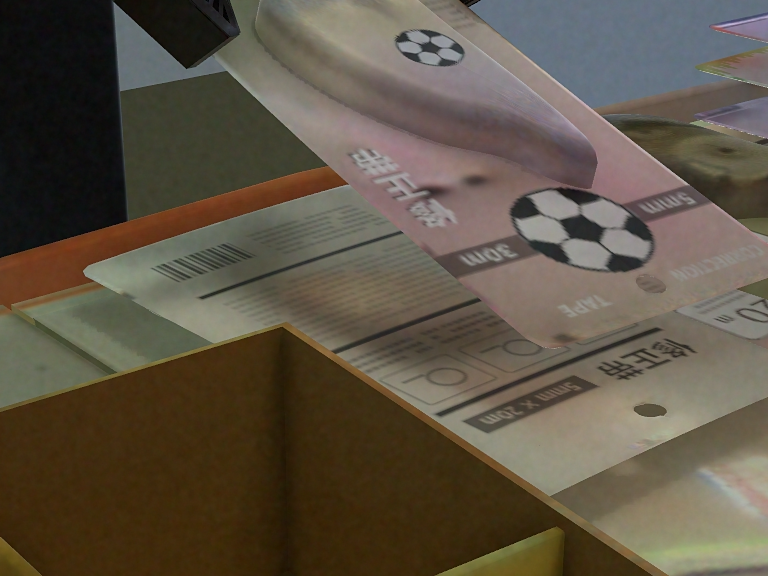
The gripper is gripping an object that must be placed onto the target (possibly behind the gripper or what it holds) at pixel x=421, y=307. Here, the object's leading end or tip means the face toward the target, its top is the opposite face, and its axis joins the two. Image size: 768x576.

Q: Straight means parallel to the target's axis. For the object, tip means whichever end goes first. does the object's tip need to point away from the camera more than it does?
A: no
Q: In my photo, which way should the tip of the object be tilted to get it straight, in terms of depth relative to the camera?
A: Toward the camera
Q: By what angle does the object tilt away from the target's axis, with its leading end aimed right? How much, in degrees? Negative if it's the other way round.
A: -10.8
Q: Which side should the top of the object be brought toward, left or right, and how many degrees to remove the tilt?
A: Left, 10.8°
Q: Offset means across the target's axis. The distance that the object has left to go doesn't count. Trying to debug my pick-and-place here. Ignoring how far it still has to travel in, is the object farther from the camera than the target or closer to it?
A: Farther
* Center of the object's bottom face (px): [445, 119]
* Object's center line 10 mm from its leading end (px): [454, 84]
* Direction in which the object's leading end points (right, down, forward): [-0.18, 0.77, 0.61]
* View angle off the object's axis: 59.4°
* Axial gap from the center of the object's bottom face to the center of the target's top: 38.0 mm
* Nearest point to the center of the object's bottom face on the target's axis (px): [423, 153]
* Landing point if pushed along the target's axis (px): [443, 264]
